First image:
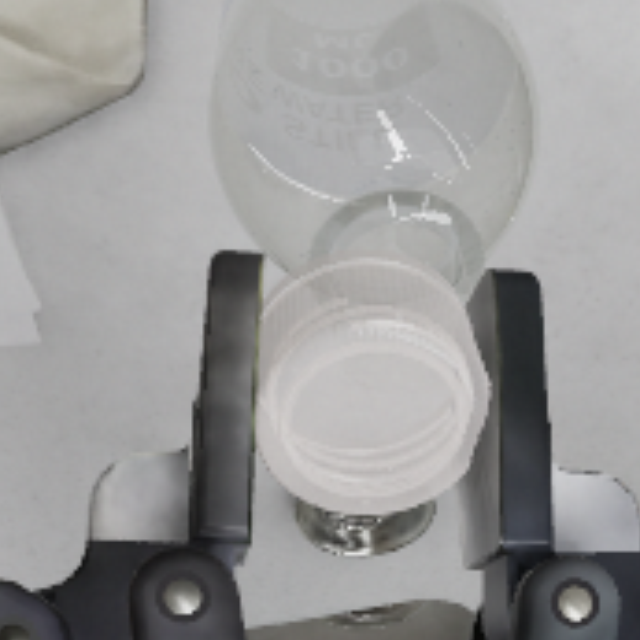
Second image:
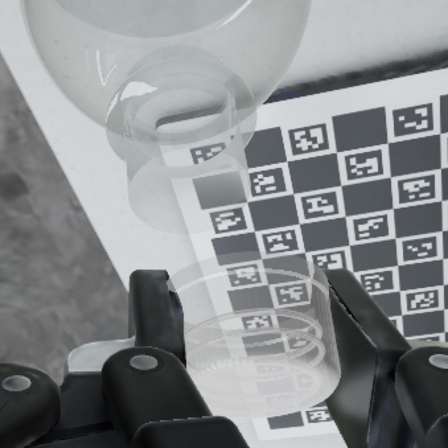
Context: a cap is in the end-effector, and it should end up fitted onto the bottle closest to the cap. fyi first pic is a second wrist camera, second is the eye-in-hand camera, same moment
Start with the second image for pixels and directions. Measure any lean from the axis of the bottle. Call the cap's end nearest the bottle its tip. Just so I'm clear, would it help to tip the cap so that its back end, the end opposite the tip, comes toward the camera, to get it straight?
Yes
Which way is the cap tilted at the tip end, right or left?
Right
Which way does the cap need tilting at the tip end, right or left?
Left
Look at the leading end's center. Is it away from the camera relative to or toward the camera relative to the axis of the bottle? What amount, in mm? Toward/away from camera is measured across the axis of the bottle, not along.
Away, 12.8 mm
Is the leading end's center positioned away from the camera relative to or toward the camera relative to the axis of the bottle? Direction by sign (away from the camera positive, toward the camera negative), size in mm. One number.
12.8
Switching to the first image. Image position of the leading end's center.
(360, 349)
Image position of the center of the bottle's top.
(397, 272)
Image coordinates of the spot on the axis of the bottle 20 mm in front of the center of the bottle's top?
(408, 347)
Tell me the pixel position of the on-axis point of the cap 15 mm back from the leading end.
(371, 407)
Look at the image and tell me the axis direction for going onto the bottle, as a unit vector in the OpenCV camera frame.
[-0.07, -0.54, 0.84]
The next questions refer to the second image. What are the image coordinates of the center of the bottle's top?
(181, 128)
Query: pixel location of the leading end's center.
(243, 293)
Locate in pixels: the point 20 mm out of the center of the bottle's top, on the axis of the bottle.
(189, 198)
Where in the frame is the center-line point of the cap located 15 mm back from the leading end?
(251, 367)
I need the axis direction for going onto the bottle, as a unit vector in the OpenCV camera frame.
[-0.01, -0.73, 0.68]
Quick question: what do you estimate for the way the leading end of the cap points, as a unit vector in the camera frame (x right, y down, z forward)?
[0.00, -0.85, 0.53]
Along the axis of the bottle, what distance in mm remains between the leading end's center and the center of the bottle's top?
34.2 mm
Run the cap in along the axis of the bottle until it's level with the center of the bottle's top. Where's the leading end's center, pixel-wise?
(223, 167)
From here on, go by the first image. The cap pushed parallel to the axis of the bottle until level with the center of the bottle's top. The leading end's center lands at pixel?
(348, 215)
